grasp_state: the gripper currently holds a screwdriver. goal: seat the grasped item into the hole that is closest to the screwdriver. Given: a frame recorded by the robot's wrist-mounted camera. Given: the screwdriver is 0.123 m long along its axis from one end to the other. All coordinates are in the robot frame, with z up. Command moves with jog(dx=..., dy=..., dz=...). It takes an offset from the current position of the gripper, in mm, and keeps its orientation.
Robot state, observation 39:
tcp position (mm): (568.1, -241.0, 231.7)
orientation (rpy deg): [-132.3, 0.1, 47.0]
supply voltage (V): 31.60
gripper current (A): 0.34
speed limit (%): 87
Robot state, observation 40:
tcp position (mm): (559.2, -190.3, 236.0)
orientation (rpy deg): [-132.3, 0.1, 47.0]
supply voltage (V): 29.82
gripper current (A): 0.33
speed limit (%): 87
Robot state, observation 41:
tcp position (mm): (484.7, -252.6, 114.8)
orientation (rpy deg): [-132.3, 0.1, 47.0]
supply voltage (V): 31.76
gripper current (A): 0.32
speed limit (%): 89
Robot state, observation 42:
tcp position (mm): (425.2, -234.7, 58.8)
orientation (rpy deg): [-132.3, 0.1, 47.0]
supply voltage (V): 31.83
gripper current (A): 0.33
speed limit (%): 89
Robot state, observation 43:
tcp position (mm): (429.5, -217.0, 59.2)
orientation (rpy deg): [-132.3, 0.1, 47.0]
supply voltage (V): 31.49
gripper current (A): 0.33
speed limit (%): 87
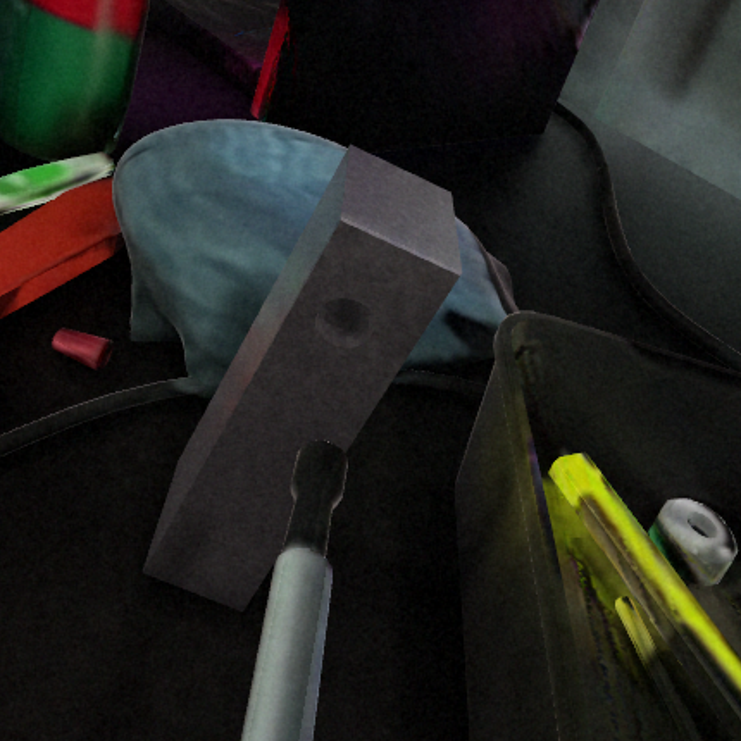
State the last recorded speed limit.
87%
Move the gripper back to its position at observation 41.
jog(dx=55.2, dy=-35.6, dz=55.6)
